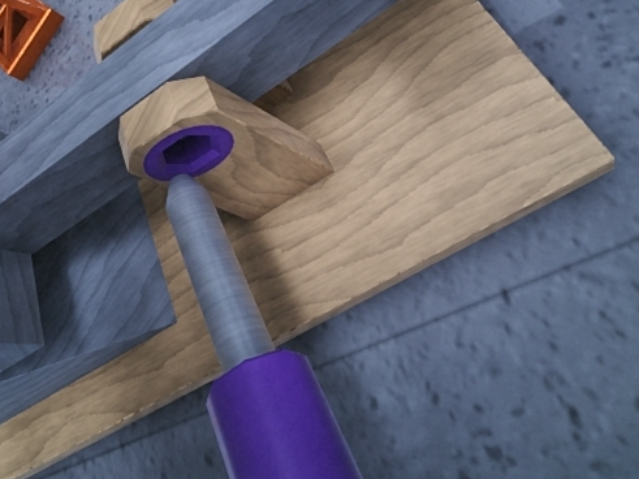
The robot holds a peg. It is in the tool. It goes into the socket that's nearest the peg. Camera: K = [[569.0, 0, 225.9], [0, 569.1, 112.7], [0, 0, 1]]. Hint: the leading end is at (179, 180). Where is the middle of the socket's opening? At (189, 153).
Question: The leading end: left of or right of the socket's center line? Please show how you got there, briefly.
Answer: Leading end at (179, 180), socket at (189, 153)
Gap along the axis ≈ 3.4 mm
Pushed straight in, it lands at (174, 165)
Its miss has a component of 18.1 px left
Scale that way ≈ 5.51 px/mm
Offset = 18.1 / 5.51 = 3.3 mm
Answer: Left

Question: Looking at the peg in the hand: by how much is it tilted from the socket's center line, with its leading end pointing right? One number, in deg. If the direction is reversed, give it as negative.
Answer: -2

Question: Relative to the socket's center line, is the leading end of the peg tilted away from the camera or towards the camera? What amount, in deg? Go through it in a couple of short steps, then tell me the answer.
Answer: If it were straight, the peg would be seen about 61° from end-on
It's seen about 52° from end-on
Its rear end leans 61 - 52 = 9° towards the camera, so its leading end points away from the camera
Answer: Away, 9 deg

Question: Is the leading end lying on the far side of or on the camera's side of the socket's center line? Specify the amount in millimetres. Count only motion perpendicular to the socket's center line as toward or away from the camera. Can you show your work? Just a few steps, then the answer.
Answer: Leading end at (179, 180), socket at (189, 153)
Gap along the axis ≈ 3.4 mm
Pushed straight in, it lands at (174, 165)
Its miss has a component of 6.1 px away from the camera
Scale that way ≈ 2.81 px/mm
Offset = 6.1 / 2.81 = 2.2 mm
Answer: Far side, 2.2 mm
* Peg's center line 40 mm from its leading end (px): (265, 403)
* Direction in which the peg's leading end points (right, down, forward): [-0.34, -0.66, 0.67]
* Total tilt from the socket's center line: 9 deg
